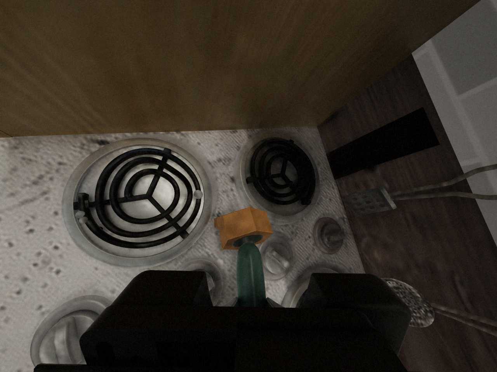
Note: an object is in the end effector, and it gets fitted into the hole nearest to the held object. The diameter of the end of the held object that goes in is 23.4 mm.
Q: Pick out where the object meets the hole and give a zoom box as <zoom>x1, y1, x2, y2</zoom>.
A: <zoom>190, 210, 290, 310</zoom>
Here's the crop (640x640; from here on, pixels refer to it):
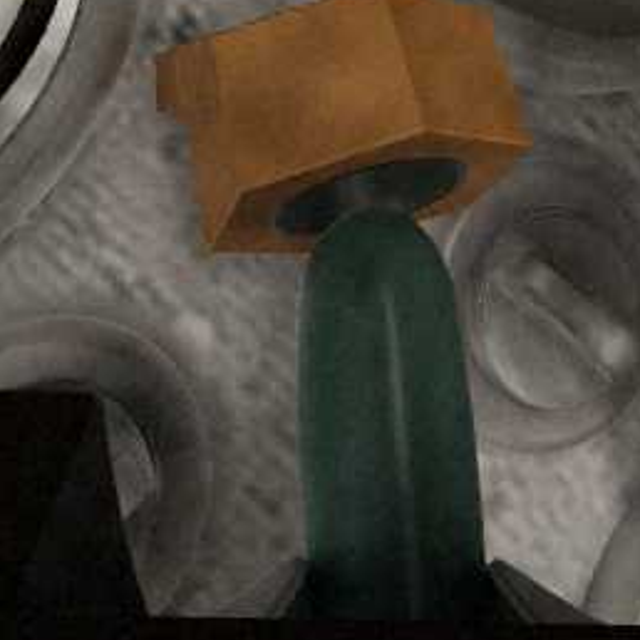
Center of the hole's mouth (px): (369, 199)
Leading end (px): (370, 206)
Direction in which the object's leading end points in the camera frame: [-0.08, -0.88, 0.46]
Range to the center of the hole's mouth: 16.7 cm
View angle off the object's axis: 81°
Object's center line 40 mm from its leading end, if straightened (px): (448, 513)
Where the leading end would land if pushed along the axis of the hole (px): (368, 200)
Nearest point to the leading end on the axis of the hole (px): (370, 205)
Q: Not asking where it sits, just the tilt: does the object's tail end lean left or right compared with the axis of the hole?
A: Left
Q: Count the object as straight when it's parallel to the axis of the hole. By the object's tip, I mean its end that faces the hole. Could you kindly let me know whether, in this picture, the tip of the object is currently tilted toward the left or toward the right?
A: The tip is tilted toward the right.
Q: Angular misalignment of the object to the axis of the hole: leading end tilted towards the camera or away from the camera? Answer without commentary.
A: Towards
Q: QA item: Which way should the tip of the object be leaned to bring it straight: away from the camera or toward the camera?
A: The tip should be leaned 6° away from the camera.
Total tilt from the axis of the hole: 12°
